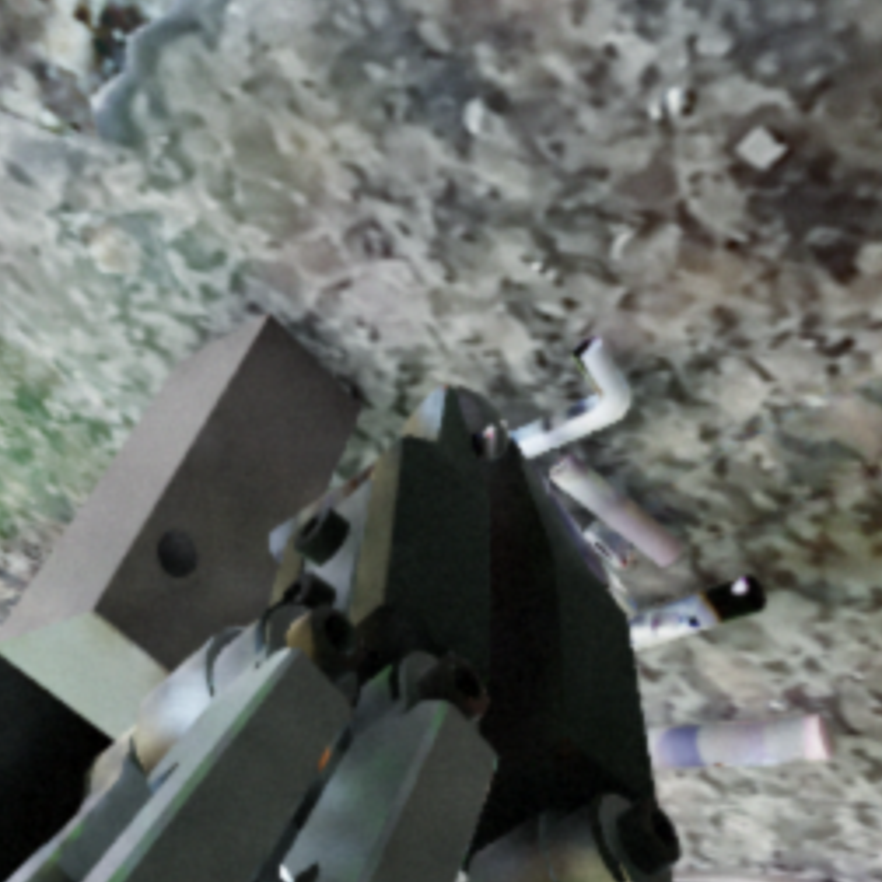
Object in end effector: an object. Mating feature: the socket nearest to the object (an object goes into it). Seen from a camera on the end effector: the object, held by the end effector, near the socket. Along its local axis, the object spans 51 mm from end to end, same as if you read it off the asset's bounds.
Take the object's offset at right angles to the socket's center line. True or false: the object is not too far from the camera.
False

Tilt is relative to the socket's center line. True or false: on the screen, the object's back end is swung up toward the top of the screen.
True

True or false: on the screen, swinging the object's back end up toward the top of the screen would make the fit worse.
True

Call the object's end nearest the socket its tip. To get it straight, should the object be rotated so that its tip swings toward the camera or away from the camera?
Toward the camera

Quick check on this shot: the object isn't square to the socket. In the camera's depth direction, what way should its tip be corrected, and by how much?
Toward the camera, 2.2°
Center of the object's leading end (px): (284, 547)
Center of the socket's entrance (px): (178, 552)
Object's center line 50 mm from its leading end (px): (488, 414)
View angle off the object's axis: 41.8 degrees
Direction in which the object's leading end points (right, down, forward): [-0.63, 0.51, 0.58]

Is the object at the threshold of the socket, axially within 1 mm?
No
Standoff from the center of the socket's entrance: 13.4 mm
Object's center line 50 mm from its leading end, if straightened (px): (520, 468)
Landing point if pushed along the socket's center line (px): (234, 564)
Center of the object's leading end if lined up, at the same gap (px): (227, 534)
